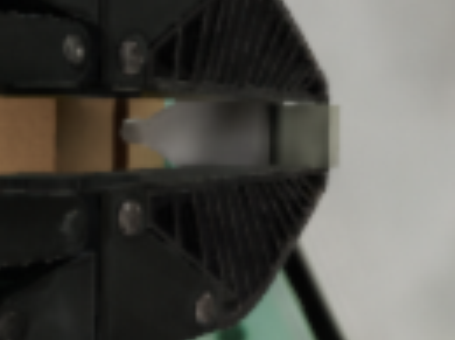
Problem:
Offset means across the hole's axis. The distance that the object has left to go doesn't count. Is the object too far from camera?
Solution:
No

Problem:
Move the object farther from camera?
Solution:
Yes

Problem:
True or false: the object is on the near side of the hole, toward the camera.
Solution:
True

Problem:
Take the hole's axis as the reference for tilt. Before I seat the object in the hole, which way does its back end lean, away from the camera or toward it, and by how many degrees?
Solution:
Toward the camera, by 21.9 degrees.

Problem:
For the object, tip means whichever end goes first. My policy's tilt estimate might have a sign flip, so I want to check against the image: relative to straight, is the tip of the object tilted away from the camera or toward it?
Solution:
The tip is tilted away from the camera.

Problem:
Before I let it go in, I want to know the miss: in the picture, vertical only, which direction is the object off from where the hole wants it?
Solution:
Up

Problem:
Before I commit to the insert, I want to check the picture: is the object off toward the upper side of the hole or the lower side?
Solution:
It's off toward the upper side in the picture.
